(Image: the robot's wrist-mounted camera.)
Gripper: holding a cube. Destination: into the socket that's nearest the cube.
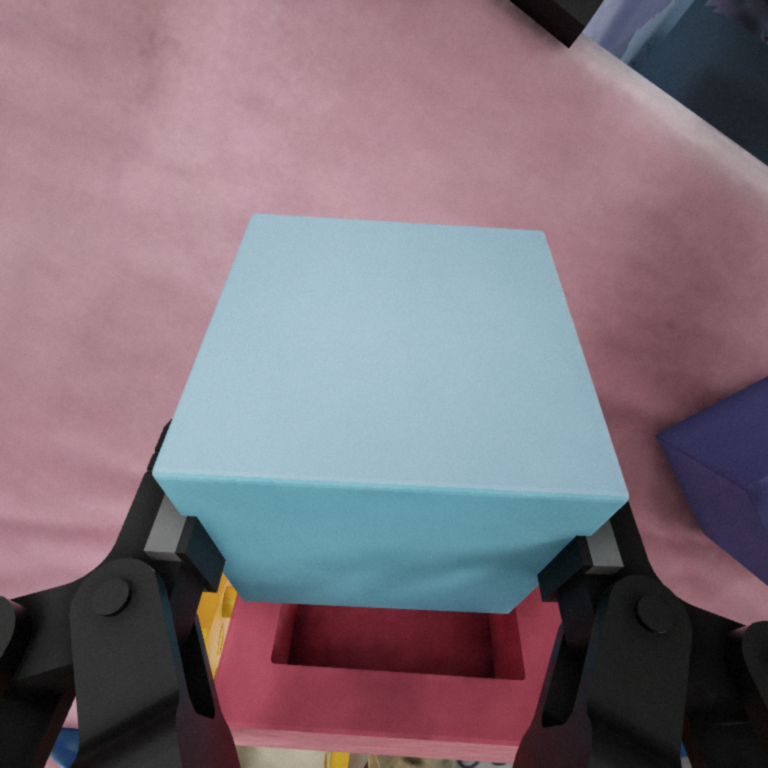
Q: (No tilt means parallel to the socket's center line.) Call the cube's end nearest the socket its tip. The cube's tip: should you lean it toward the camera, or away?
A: toward

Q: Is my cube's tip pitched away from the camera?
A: Yes.

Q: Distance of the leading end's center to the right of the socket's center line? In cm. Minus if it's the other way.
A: -0.90

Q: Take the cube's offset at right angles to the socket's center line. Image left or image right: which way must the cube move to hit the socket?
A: Image right

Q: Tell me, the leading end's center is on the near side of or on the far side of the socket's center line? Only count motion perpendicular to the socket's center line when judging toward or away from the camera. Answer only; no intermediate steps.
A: Far side

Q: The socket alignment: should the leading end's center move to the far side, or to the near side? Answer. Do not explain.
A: Near side

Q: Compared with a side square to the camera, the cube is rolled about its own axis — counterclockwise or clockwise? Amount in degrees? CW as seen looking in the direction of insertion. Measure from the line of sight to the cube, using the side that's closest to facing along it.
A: 3 deg counterclockwise

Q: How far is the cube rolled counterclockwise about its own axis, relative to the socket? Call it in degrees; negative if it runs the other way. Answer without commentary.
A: +1

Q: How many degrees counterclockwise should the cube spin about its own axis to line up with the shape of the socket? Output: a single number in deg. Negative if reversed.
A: -1

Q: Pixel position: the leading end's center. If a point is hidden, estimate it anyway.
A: [381, 486]

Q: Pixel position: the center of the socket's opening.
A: [400, 549]

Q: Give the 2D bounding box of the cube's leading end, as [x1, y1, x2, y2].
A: [241, 392, 510, 615]

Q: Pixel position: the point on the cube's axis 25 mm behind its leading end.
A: [385, 444]

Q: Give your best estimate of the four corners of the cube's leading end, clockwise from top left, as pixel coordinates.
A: [285, 392], [483, 402], [510, 615], [241, 602]

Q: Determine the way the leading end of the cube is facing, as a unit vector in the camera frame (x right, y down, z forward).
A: [-0.05, 0.63, 0.78]

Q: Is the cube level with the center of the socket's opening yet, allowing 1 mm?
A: No

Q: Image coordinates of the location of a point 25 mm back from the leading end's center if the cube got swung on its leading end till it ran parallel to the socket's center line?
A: [385, 437]

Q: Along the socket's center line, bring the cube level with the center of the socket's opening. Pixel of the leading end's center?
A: [377, 528]
